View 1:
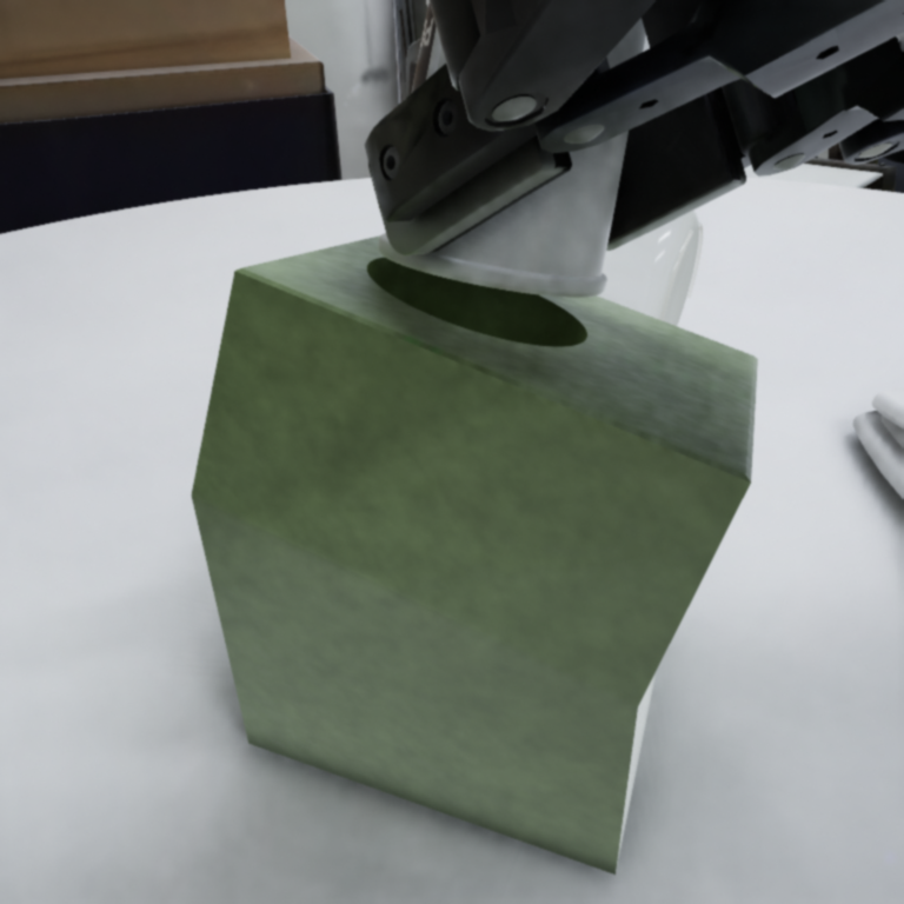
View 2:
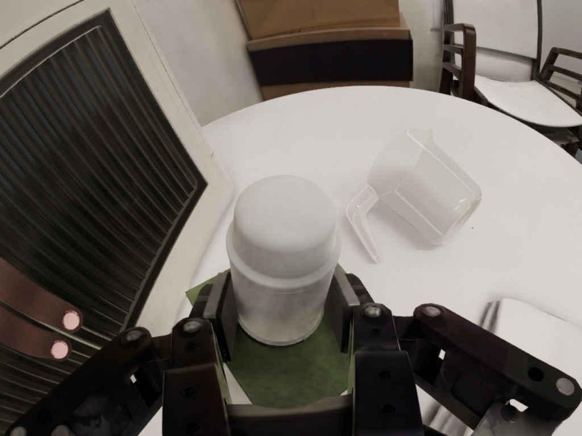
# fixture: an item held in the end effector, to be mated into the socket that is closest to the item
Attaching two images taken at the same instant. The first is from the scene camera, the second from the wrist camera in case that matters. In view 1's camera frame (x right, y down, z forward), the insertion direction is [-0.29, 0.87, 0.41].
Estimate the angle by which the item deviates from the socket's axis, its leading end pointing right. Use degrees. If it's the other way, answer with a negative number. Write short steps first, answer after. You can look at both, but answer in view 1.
Leading end at x=490, y=273
10 mm back along its center line: x=500, y=220
If it were straight, that would be at x=506, y=222
The difference has a component of 5.8 px left
At about 5.33 px/mm, that's 5.8 / 5.33 = 1.1 mm
Its rear end leans asin(1.1 / 10) = 6° that way, so its leading end points right
So: 6
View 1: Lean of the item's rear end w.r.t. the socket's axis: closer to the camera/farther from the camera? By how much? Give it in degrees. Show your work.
If it were straight, the item would be seen about 78° from end-on
It's seen about 82° from end-on
Its rear end leans 82 - 78 = 4° farther from the camera, so its leading end points closer to the camera
So: 4° farther
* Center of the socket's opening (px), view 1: x=478, y=298
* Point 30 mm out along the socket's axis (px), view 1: x=528, y=142
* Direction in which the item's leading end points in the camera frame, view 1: [-0.19, 0.92, 0.33]
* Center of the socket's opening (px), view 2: x=277, y=305
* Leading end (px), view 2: x=279, y=303
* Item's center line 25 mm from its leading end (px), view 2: x=281, y=279
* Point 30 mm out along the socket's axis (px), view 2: x=281, y=286
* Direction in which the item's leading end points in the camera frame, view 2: [-0.08, 0.66, 0.75]
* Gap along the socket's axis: 5.3 mm
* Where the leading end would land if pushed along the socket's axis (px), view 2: x=278, y=306
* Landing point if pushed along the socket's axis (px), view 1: x=481, y=299
